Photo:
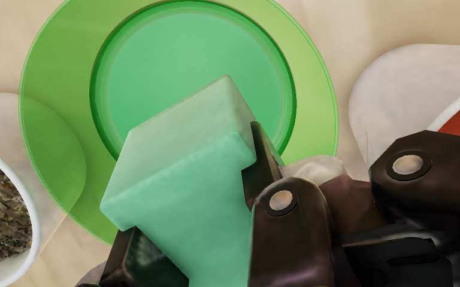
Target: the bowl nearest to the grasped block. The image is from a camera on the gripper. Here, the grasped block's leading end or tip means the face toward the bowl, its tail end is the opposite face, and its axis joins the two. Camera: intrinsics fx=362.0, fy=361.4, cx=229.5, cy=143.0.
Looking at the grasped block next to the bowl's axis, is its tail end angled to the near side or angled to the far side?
Far side
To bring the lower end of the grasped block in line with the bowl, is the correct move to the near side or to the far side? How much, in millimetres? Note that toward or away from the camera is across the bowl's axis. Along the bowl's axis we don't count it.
Near side, 5.5 mm
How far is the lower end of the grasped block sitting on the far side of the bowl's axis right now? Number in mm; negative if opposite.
5.5
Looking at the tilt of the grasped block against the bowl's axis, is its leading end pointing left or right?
Left
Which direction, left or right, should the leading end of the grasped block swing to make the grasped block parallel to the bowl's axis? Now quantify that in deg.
Right, 6.8°
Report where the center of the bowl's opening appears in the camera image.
[176, 140]
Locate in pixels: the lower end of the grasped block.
[236, 184]
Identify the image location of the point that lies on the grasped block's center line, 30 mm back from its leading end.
[243, 247]
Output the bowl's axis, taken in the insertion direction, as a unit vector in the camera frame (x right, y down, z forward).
[0.05, -0.39, 0.92]
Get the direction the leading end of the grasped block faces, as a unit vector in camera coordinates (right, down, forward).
[-0.05, -0.49, 0.87]
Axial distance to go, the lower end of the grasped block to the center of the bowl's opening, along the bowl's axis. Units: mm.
12.3 mm
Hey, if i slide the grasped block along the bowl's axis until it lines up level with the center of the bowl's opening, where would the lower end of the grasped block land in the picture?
[237, 169]
